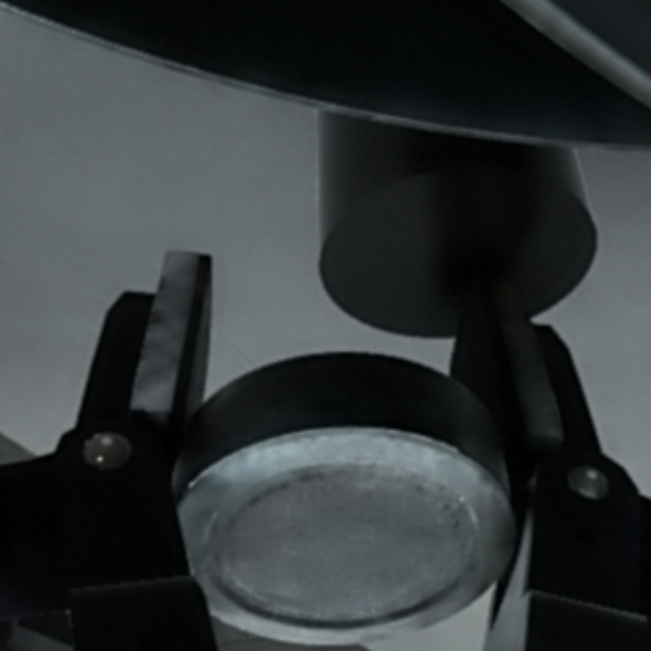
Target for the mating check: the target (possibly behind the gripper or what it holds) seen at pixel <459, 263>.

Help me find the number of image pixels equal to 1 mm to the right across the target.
6.9

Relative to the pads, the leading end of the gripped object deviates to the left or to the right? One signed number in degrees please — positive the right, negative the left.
-1

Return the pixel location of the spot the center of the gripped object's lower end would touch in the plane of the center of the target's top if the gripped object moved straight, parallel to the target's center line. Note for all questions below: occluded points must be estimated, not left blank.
[329, 260]

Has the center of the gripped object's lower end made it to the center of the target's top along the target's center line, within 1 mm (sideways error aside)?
No

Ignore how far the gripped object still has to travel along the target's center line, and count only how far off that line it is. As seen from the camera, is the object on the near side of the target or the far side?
near

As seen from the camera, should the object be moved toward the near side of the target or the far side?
far

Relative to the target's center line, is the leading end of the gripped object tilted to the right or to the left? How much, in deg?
1 degree left

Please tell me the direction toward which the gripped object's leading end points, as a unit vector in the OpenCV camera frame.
[-0.04, -0.65, 0.76]

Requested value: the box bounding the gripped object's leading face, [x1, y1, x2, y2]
[174, 352, 501, 567]

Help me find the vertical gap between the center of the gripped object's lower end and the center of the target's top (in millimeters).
33.4

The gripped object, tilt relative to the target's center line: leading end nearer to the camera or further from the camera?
Further

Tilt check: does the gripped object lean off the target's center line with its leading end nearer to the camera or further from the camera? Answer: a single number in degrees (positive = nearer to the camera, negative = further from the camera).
-15

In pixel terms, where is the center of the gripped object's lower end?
[338, 472]
